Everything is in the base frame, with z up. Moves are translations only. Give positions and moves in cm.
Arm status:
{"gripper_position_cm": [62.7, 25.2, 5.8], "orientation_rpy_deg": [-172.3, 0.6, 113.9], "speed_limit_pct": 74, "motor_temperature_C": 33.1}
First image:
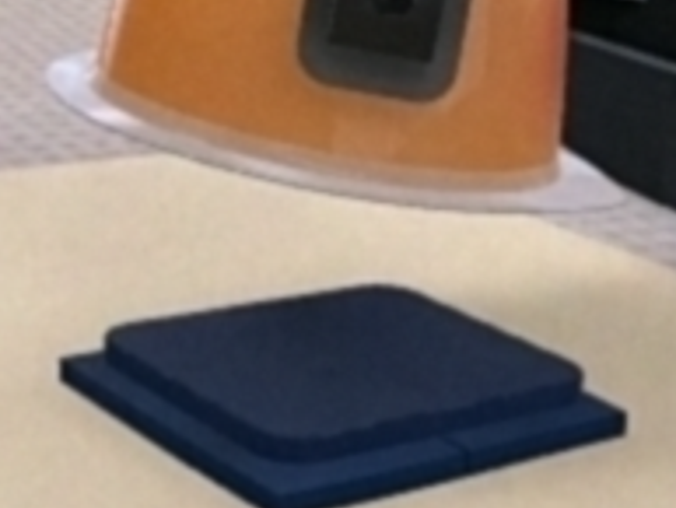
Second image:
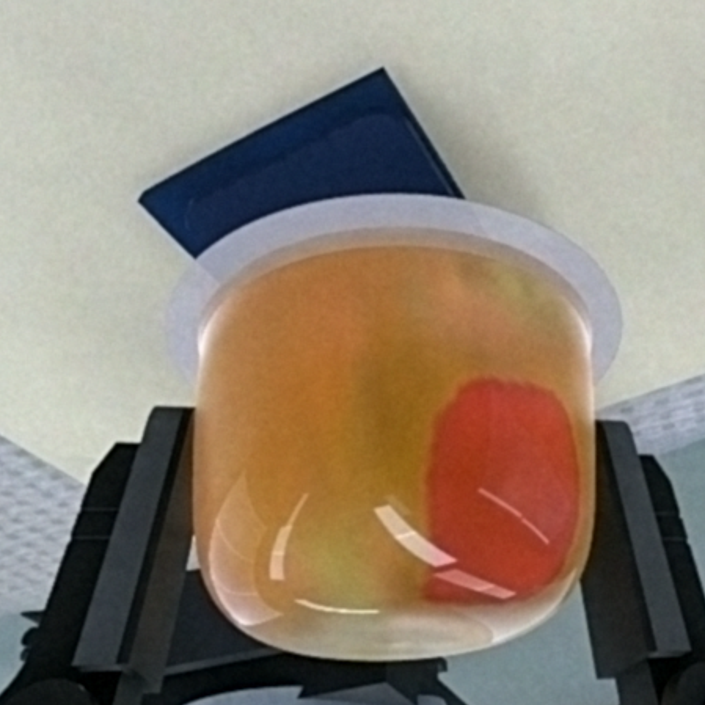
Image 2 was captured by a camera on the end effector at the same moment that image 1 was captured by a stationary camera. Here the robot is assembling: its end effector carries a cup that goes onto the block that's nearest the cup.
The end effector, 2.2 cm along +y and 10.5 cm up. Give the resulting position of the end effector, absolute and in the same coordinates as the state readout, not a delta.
[62.7, 27.4, 16.3]
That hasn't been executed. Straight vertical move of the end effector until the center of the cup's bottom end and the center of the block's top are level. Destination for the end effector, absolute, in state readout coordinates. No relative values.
[62.7, 25.2, 2.5]
